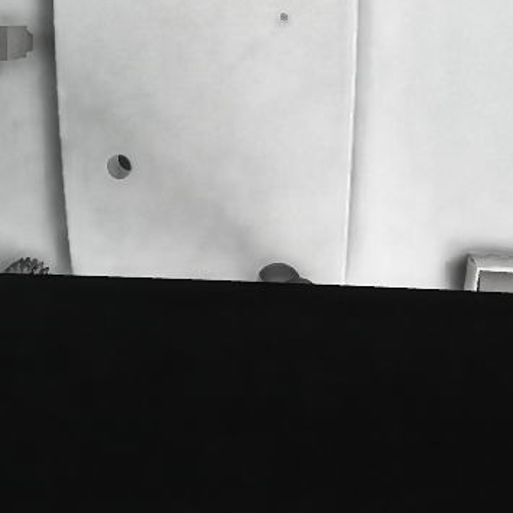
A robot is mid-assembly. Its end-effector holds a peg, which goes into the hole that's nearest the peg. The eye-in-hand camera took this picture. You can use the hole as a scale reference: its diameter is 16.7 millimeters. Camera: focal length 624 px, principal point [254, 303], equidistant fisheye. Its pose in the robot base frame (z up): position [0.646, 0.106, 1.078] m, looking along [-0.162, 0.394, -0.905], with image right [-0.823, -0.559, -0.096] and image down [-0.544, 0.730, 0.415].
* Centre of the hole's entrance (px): [278, 284]
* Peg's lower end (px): [298, 298]
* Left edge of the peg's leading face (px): [276, 296]
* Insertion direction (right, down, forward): [0.10, -0.41, 0.90]
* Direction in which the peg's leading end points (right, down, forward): [0.08, -0.28, 0.96]
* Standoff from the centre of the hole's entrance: 5.7 mm
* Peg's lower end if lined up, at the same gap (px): [277, 290]
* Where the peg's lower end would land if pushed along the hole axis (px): [298, 292]
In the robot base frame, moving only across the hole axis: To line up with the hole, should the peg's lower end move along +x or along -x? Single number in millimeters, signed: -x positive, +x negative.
-8.1
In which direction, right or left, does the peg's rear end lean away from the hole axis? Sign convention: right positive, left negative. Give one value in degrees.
0
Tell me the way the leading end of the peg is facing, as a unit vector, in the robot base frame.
[-0.06, 0.13, -0.99]
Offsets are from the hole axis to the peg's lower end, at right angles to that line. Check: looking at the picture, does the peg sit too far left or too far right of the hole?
Too far right
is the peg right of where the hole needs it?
yes
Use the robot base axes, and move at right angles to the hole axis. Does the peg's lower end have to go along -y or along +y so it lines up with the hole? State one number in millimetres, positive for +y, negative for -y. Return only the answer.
1.9
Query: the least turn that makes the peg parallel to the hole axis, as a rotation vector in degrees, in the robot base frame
[-7, -4, 0]
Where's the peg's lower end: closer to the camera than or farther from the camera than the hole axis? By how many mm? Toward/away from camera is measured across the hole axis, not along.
2.3 mm farther
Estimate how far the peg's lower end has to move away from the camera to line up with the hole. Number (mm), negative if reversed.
-2.3
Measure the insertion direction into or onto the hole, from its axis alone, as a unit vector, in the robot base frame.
[0.00, 0.00, -1.00]
